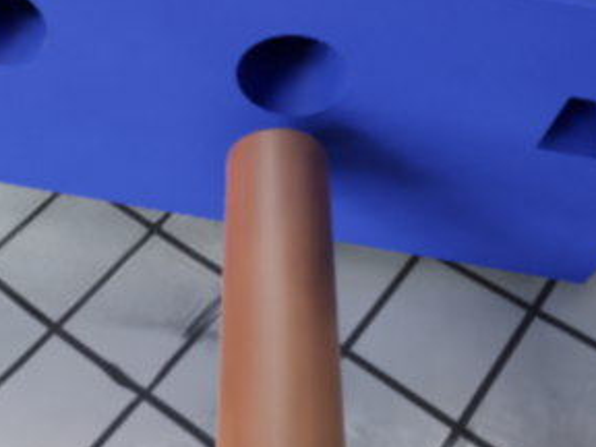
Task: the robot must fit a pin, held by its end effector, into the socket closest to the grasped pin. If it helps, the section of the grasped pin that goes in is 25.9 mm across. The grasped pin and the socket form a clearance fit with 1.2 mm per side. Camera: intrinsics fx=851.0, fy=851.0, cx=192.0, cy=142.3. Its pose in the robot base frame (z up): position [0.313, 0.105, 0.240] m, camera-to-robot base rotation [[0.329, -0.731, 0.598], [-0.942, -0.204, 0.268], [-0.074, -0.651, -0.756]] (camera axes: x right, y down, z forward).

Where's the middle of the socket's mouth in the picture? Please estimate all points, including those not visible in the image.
(292, 77)
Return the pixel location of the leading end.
(277, 158)
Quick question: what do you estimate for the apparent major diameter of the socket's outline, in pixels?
114 px
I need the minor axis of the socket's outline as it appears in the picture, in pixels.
80 px
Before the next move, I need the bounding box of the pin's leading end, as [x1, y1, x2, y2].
[226, 125, 327, 189]
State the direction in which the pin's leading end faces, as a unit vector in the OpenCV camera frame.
[0.05, -0.76, 0.65]
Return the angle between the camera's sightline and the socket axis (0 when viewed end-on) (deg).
45°
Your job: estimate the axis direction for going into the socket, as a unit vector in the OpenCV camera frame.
[0.12, -0.76, 0.64]
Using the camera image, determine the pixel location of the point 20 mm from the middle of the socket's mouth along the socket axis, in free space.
(288, 137)
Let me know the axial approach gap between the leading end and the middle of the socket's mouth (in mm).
11.9 mm
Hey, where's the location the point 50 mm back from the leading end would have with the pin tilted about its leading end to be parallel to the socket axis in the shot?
(263, 333)
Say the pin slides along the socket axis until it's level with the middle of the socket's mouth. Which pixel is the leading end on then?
(279, 124)
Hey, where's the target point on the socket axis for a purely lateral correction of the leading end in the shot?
(290, 112)
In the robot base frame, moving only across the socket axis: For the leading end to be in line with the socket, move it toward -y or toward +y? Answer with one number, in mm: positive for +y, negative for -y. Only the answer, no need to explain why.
-3.1
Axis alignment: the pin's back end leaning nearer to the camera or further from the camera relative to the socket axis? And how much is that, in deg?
0°
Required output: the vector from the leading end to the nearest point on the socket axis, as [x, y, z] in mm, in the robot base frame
[0.7, -3.1, 17.8]
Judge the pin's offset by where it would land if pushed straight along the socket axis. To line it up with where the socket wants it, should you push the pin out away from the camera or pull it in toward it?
Pull in
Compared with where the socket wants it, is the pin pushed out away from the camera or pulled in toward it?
Pushed out
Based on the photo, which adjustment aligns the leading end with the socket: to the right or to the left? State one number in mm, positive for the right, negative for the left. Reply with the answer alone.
2.4
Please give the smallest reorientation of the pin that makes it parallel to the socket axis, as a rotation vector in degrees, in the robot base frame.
[0, 0, -4]
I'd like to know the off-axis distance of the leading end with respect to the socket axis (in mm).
18.1 mm
